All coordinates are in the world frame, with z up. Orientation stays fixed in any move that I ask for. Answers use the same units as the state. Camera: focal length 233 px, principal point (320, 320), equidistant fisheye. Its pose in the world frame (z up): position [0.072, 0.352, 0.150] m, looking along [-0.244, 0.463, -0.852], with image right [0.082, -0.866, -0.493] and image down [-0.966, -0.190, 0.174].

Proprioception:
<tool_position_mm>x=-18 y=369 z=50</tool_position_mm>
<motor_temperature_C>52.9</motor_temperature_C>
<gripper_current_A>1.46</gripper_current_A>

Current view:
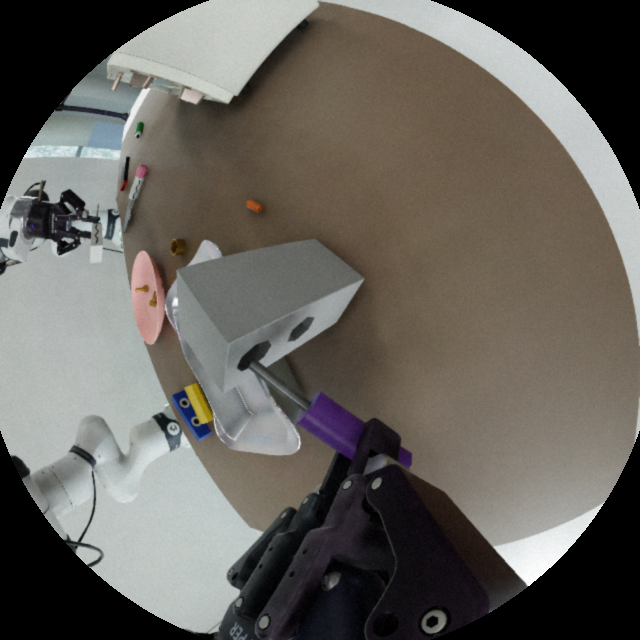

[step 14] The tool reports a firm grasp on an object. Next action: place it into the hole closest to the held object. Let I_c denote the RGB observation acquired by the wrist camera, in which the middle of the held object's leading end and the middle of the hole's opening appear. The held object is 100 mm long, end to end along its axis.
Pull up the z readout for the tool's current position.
50
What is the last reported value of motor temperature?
52.9 C
